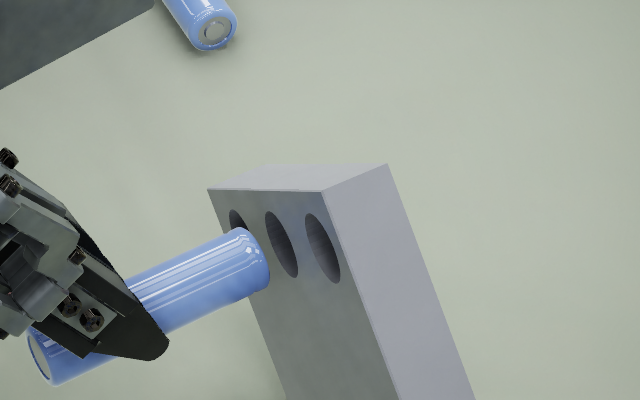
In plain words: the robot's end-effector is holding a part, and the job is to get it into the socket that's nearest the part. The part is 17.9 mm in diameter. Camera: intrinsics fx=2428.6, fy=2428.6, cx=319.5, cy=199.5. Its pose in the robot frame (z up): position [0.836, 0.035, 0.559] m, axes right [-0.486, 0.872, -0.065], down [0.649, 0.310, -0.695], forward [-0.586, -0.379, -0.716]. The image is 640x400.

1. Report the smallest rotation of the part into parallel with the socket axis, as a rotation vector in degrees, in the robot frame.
[1, 1, -4]
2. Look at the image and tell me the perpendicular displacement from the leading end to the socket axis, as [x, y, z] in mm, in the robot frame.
[0.1, 0.2, 0.4]
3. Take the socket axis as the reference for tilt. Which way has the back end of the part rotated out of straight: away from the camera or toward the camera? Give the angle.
Toward the camera, 3°
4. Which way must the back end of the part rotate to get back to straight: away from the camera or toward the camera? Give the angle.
Away from the camera, 3°
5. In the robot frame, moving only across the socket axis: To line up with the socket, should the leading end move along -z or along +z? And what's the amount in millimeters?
+z, 0.4 mm
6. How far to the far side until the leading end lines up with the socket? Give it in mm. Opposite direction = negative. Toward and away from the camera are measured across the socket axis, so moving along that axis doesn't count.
-0.4
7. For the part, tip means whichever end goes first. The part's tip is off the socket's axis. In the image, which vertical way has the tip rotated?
Up
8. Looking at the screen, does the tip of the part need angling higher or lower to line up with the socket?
Lower
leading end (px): (255, 256)
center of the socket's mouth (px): (281, 244)
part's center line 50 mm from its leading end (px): (89, 333)
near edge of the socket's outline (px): (290, 240)
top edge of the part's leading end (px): (240, 225)
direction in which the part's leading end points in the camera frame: [0.85, -0.40, 0.33]
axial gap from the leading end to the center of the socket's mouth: 7.9 mm
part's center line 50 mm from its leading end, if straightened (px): (85, 327)
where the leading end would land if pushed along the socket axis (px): (281, 244)
